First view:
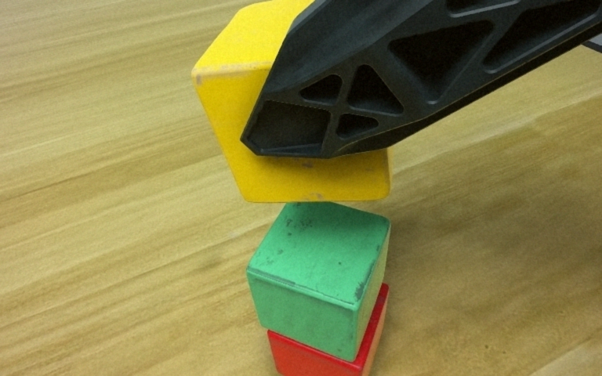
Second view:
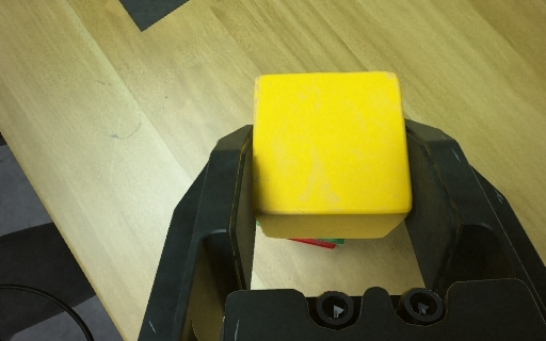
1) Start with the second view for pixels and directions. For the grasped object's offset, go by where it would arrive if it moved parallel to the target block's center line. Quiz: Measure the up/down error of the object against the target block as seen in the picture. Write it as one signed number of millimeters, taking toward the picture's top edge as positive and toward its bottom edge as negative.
-1.4 mm
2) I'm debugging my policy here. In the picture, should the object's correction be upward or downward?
Upward
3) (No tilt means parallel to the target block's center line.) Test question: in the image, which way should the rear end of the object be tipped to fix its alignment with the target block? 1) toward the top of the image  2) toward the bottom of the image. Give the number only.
2
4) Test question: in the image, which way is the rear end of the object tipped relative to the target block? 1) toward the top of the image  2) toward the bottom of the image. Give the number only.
1
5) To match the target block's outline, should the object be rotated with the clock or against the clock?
with
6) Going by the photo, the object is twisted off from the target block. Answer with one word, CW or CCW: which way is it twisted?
CCW
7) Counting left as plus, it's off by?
-4.8 mm
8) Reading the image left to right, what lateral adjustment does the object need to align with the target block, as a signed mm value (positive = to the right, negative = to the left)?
-4.8 mm
